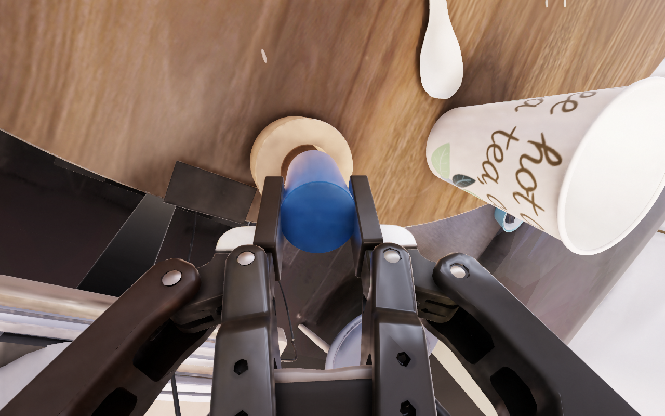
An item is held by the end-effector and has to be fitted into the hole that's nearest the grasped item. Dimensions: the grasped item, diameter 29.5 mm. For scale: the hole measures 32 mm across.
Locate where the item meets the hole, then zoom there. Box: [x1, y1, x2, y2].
[270, 130, 450, 310]
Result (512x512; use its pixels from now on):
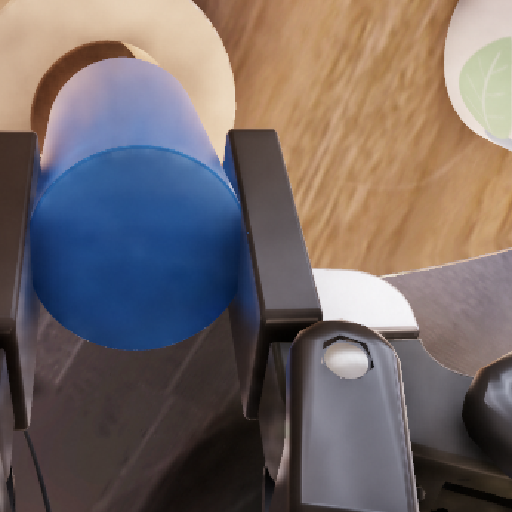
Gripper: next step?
Swing the item's back end 16° right, pivoting on its leading end. Then slide it straight in.
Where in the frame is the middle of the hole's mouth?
(105, 117)
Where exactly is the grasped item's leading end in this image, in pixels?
(123, 131)
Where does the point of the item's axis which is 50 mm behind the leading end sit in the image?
(135, 226)
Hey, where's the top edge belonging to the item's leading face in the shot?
(121, 56)
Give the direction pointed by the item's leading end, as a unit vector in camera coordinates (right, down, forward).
[-0.10, -0.37, 0.92]
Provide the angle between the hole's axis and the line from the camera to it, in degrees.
20°
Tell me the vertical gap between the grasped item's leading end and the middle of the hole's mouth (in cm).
1.24 cm
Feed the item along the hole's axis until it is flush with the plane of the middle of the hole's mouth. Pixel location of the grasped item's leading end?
(105, 118)
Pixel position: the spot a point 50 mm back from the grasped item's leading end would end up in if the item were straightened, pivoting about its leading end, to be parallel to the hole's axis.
(227, 210)
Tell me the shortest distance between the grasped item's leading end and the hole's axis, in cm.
0.02 cm
